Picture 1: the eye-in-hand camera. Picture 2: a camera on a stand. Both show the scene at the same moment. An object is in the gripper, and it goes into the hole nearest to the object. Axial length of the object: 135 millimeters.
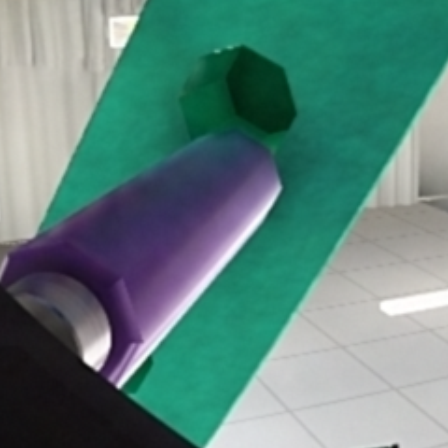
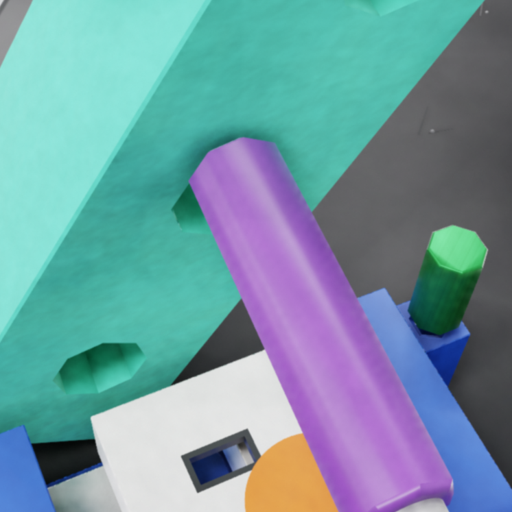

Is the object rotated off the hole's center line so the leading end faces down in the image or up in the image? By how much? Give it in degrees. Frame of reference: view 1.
0 degrees

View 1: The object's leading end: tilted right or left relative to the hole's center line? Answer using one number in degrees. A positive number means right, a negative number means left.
0

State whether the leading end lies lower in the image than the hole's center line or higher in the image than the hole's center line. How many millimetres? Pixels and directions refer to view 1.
Lower, 13 mm

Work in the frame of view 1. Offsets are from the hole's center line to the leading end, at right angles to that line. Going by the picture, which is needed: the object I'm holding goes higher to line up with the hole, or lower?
higher
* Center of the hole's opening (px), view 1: (236, 105)
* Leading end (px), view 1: (232, 177)
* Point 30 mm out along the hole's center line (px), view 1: (190, 130)
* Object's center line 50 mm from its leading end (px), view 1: (139, 257)
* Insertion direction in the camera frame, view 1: [0.37, -0.29, 0.88]
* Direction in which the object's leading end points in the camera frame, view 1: [0.38, -0.29, 0.88]
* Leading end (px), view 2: (233, 167)
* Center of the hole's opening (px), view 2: (224, 200)
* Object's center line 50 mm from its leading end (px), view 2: (337, 380)
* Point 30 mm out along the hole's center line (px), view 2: (278, 316)
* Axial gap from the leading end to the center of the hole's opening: 3 mm
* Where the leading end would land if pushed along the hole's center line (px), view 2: (228, 156)
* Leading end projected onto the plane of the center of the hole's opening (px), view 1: (236, 174)

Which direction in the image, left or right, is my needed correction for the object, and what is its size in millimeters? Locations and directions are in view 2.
Left, 4 mm

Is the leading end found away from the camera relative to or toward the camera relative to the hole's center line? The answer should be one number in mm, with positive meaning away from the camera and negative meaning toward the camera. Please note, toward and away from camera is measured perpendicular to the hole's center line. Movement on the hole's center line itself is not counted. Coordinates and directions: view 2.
-13

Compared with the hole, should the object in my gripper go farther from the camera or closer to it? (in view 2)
It should go farther from the camera.

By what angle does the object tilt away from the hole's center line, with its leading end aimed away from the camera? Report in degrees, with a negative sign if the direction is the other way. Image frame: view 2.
0
